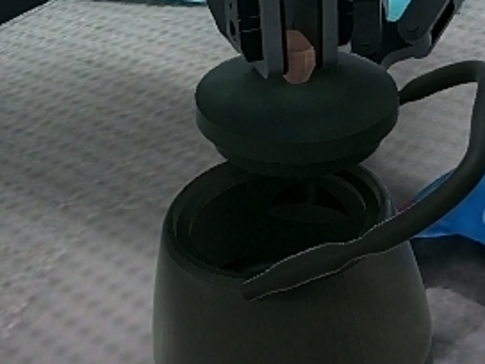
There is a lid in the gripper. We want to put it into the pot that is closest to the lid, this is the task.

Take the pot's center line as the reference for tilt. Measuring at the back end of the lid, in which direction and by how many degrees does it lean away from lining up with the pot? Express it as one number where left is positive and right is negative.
-5°
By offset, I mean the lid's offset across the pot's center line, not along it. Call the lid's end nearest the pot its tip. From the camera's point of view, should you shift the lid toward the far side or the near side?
The near side
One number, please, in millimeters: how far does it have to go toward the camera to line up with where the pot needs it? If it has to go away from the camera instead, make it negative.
+8 mm
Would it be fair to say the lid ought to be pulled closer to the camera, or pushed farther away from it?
pulled
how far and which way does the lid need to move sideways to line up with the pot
10 mm left
